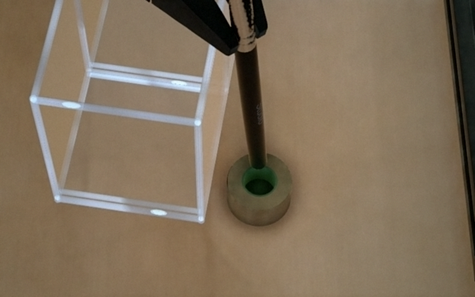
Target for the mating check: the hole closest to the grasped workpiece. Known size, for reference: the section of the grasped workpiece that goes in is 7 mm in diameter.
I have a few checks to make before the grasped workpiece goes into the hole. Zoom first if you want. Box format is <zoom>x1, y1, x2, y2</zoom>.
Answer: <zoom>220, 130, 330, 240</zoom>
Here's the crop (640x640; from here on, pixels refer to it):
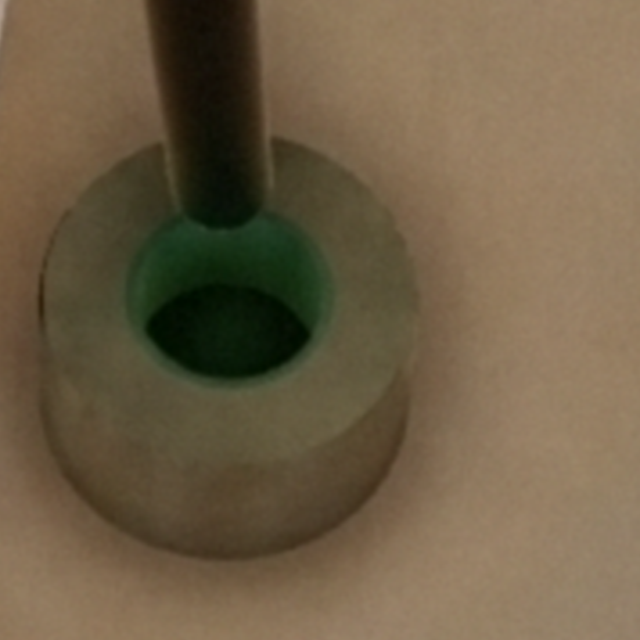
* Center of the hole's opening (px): (229, 295)
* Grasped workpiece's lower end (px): (223, 197)
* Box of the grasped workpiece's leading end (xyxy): [173, 153, 272, 241]
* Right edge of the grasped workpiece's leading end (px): (272, 198)
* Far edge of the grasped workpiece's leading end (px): (225, 153)
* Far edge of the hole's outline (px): (233, 212)
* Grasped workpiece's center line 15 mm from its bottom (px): (209, 85)
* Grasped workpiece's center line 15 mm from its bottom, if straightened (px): (228, 90)
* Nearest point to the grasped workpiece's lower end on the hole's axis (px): (229, 284)
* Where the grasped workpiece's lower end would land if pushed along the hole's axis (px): (222, 209)
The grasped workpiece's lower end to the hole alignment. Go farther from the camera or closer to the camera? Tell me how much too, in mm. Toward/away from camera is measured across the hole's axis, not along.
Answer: 6.4 mm closer
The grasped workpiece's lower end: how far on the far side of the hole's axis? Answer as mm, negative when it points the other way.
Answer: 6.4
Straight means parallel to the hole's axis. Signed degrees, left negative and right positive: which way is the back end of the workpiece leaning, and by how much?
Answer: -5°
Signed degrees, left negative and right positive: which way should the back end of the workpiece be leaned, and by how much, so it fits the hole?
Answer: +5°
